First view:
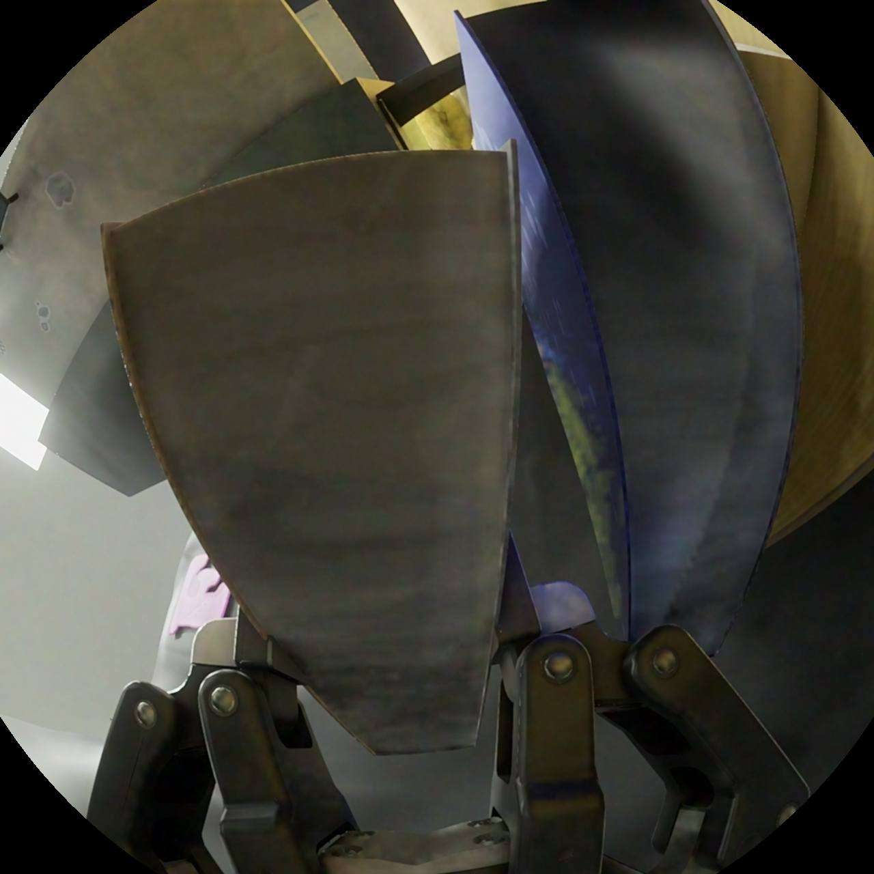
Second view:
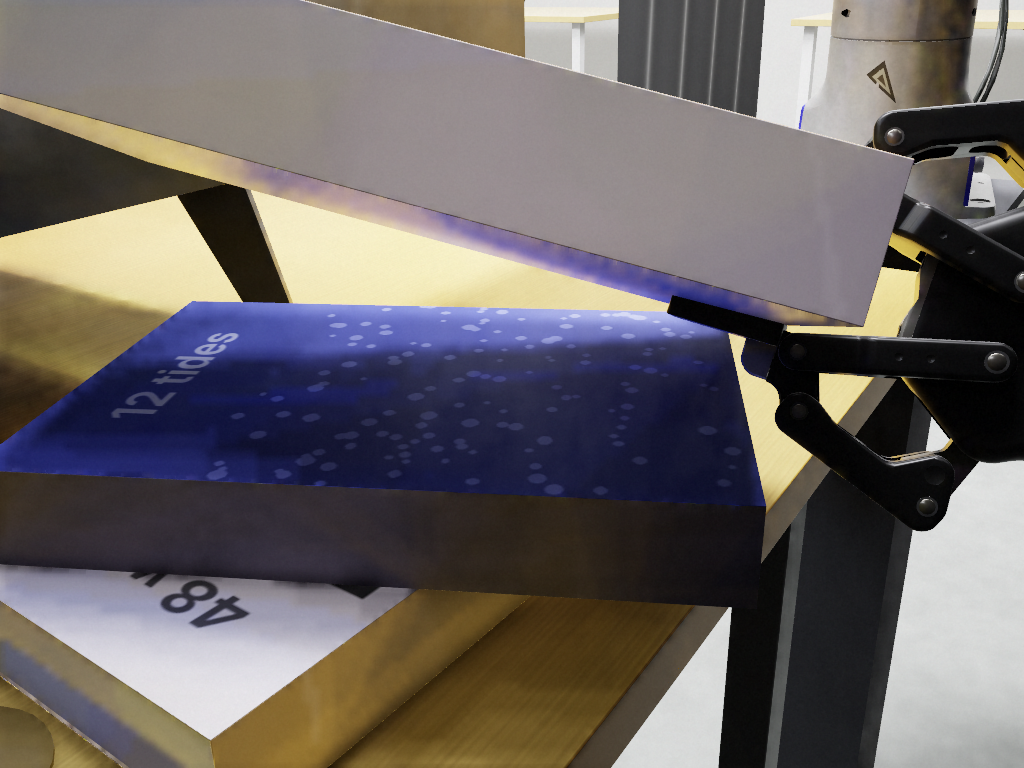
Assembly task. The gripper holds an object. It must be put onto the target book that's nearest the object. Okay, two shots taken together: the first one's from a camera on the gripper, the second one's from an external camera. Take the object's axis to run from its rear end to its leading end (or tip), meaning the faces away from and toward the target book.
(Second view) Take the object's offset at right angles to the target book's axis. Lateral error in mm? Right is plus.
2.4 mm
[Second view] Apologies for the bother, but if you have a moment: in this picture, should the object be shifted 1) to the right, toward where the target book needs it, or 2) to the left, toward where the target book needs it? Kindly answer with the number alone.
2
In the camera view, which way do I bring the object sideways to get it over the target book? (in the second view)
To the left
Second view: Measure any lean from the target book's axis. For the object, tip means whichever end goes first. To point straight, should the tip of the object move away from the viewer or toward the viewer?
away
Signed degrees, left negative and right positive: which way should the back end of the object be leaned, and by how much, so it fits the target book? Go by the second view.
-18°
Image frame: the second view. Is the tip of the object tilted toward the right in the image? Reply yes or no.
no
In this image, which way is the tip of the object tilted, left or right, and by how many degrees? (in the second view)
Left, 18 degrees
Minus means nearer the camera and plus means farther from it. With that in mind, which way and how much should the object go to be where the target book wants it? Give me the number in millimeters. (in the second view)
+15.0 mm
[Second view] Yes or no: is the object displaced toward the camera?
Yes
